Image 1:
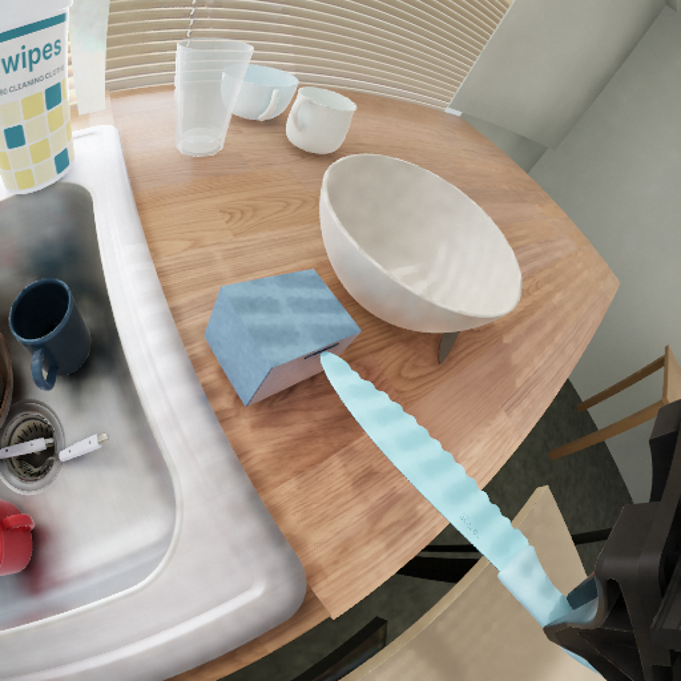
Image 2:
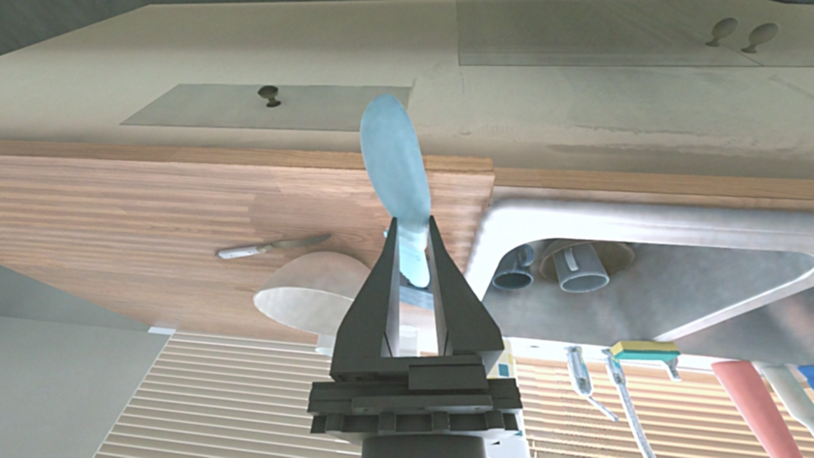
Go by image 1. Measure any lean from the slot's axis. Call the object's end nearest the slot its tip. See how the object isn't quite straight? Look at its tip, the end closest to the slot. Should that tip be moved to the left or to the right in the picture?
Right
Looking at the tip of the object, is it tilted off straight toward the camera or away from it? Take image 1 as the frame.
Away
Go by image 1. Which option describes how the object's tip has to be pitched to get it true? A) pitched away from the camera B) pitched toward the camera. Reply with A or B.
B
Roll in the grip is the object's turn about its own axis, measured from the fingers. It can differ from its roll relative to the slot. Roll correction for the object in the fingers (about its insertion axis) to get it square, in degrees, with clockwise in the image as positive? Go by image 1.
-22.7°
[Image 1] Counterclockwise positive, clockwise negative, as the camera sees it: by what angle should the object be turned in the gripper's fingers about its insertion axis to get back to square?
22.7°
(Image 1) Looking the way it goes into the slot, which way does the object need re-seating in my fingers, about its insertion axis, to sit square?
Counterclockwise
